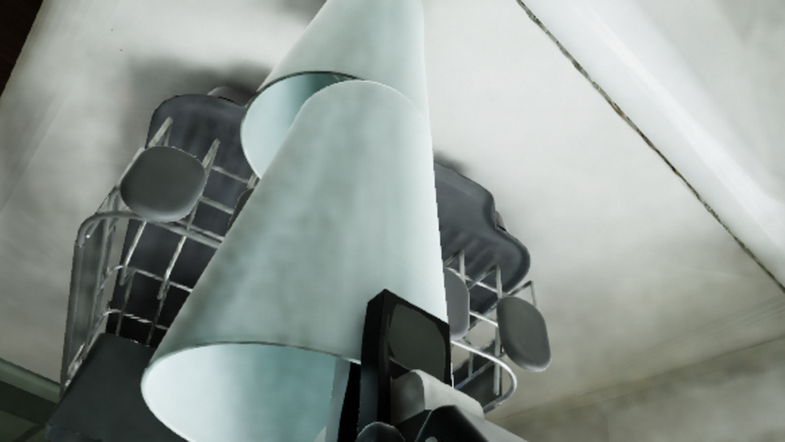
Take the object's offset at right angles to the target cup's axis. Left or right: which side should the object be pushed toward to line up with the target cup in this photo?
left
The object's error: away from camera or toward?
Toward the camera.
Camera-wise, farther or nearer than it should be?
Nearer
